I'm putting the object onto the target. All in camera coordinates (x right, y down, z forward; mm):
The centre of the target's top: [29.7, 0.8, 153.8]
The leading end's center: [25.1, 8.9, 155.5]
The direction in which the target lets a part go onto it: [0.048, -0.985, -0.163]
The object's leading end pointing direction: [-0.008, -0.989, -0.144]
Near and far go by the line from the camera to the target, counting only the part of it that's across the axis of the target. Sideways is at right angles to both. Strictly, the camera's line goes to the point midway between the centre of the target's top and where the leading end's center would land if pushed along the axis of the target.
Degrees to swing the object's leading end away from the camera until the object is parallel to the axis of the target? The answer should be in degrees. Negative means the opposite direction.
0
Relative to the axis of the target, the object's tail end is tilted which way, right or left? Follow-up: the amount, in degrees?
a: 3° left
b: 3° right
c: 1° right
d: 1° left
b
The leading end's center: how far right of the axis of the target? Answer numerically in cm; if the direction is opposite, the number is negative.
-0.42
